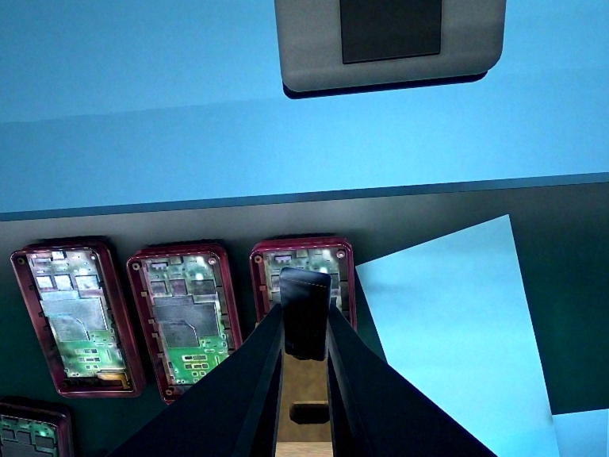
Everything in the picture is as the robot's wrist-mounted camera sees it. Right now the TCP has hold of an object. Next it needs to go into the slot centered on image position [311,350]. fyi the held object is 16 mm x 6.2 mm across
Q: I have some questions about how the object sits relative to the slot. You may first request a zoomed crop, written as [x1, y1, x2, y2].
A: [220, 240, 420, 440]
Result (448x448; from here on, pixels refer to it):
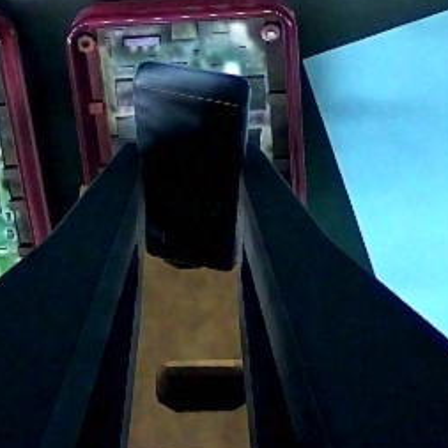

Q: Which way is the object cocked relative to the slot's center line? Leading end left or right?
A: Left

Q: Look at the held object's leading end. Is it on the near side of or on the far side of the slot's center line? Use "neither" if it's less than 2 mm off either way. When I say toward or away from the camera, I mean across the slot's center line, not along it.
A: Near side

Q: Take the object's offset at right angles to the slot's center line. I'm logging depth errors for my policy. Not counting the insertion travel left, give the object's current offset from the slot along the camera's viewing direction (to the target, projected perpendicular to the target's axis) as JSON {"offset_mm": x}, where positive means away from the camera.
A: {"offset_mm": -12.7}

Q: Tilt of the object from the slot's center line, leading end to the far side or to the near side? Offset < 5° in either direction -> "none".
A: none

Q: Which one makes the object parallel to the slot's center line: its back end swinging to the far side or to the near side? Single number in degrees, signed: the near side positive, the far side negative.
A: 4

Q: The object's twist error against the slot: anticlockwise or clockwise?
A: The twist error is clockwise.

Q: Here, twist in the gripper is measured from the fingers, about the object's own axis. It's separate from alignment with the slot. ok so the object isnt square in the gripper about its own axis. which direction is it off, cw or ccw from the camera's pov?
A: cw

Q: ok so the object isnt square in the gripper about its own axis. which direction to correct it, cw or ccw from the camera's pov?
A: ccw

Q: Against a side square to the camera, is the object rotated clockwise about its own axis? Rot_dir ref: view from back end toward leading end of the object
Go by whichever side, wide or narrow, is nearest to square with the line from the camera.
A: Yes
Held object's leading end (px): (191, 253)
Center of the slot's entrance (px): (204, 247)
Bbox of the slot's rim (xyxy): [161, 227, 247, 268]
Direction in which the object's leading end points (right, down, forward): [0.00, 0.76, 0.65]
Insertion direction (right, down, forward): [0.12, 0.69, 0.72]
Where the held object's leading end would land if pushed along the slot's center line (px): (208, 310)
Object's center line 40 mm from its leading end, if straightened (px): (156, 131)
